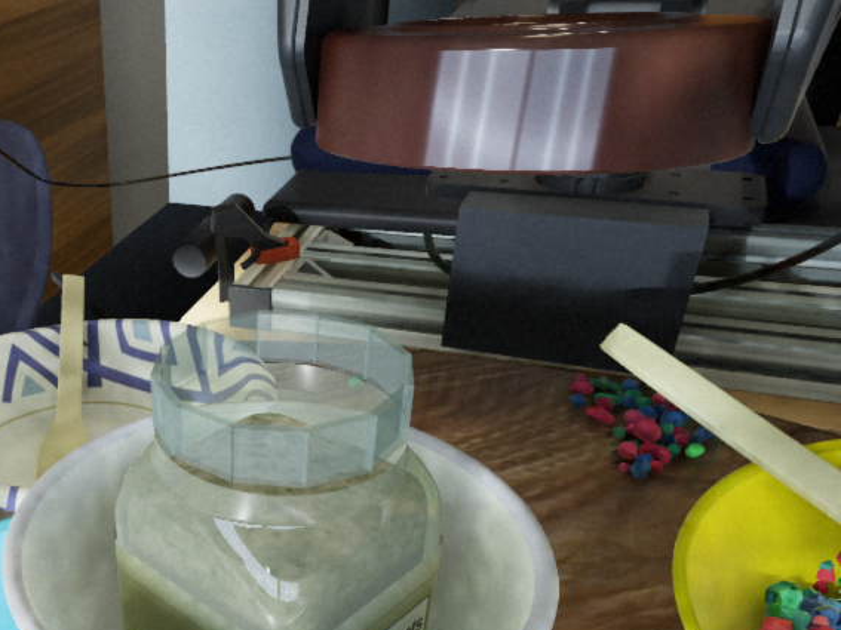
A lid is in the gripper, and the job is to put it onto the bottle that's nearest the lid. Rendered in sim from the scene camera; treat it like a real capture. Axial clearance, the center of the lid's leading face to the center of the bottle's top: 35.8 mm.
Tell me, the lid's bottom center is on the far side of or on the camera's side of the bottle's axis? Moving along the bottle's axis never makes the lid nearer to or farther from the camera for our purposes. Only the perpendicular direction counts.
camera's side
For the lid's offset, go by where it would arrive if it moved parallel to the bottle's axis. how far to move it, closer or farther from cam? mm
farther, 10.7 mm
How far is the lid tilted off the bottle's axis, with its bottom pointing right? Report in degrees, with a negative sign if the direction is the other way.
0
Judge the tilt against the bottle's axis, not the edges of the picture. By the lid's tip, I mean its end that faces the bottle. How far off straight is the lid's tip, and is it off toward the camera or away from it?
8°, toward the camera
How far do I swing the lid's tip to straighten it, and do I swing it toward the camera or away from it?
8°, away from the camera
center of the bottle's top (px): (280, 363)
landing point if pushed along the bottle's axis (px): (473, 413)
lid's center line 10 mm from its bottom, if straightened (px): (532, 46)
